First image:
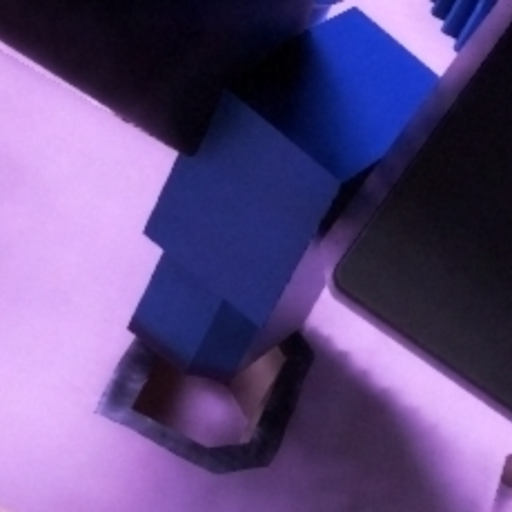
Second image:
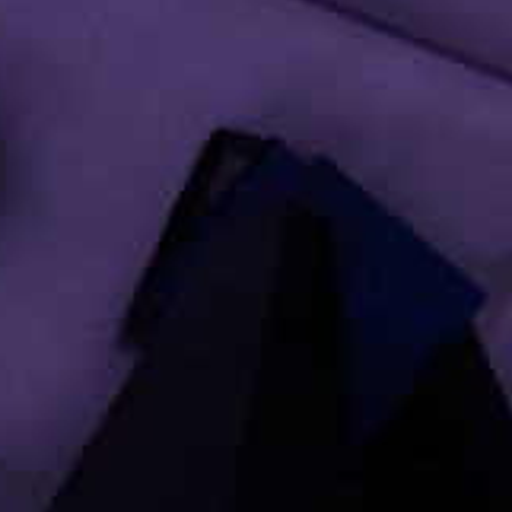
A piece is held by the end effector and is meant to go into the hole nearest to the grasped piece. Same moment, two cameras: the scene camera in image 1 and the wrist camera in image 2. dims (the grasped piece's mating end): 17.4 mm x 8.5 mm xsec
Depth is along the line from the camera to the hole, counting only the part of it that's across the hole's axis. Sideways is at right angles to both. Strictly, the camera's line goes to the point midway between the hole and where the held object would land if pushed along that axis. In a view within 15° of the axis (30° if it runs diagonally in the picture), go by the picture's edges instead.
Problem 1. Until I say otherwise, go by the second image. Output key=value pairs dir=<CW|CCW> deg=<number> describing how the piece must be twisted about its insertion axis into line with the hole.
dir=CCW deg=17.5

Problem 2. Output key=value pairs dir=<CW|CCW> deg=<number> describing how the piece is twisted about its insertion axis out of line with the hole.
dir=CW deg=17.5

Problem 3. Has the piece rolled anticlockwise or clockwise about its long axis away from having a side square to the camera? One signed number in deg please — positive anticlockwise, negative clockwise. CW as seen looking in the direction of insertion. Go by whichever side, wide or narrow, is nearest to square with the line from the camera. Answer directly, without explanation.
+7.3

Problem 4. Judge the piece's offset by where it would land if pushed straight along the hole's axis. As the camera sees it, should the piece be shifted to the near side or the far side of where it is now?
the far side

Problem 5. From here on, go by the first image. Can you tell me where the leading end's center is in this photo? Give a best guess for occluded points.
[227, 320]

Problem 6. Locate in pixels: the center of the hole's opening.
[218, 369]

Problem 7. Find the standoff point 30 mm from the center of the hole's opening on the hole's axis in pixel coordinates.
[367, 101]

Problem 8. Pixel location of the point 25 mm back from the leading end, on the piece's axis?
[347, 93]

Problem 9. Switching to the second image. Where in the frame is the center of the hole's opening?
[227, 256]

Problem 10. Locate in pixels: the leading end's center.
[241, 234]

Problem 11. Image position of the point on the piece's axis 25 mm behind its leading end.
[357, 357]

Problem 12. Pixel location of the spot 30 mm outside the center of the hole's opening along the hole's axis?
[366, 414]

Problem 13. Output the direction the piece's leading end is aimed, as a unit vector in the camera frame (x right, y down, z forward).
[-0.34, -0.28, 0.90]

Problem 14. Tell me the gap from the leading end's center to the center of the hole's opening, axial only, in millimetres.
3 mm

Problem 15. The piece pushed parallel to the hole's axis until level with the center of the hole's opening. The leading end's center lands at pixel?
[231, 222]

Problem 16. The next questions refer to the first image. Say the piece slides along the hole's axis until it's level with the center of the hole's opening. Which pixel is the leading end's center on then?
[216, 340]
